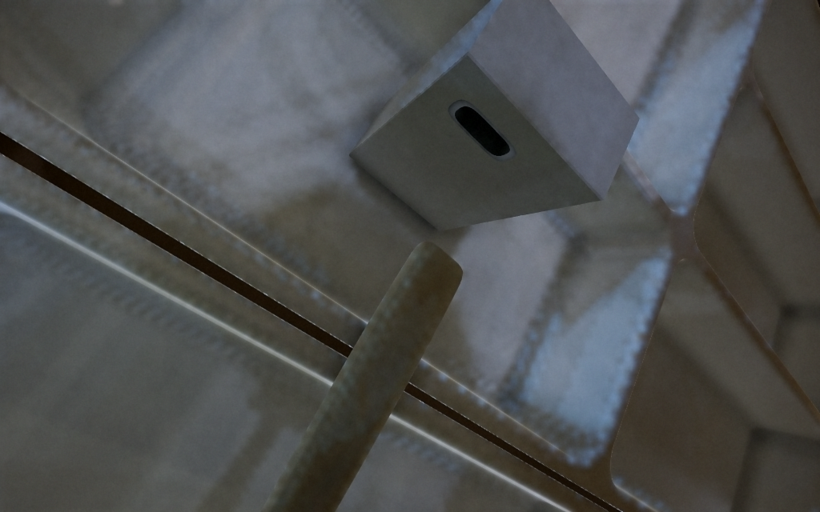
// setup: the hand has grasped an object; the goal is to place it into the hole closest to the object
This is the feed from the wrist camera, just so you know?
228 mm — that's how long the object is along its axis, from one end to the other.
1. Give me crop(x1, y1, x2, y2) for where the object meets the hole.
crop(210, 10, 610, 410)
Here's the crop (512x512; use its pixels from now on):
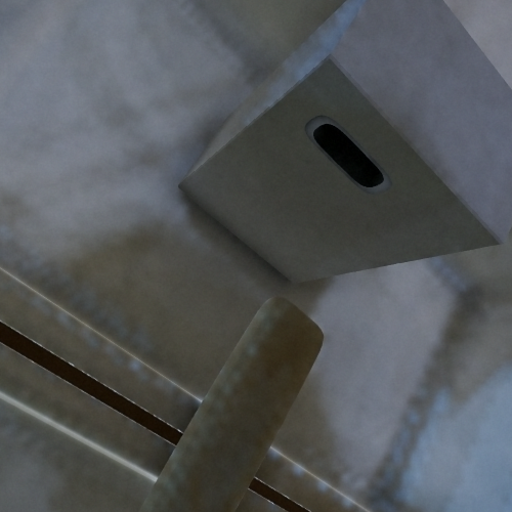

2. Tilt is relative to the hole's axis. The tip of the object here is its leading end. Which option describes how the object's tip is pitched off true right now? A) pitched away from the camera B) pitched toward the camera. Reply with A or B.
A

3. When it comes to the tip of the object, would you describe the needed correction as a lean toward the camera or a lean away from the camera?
Toward

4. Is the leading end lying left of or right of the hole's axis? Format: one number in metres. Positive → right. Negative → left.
0.0070

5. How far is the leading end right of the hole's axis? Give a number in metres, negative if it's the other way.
0.0070

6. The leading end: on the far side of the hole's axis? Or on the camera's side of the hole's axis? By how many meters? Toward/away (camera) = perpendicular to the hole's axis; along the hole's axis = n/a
Far side, 0.0060 m

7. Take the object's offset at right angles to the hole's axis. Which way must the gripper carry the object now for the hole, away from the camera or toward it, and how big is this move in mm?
Toward the camera, 6.0 mm.

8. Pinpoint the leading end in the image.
(300, 312)

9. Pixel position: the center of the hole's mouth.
(348, 157)

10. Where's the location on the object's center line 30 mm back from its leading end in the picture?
(220, 452)

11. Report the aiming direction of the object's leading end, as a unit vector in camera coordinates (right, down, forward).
[0.48, -0.79, 0.38]

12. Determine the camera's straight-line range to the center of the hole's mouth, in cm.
10.5 cm

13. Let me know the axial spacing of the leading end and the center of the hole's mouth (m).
0.0313 m

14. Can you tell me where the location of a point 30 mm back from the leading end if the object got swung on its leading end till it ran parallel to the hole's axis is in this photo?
(220, 453)

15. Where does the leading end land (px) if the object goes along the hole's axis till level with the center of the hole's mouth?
(369, 189)
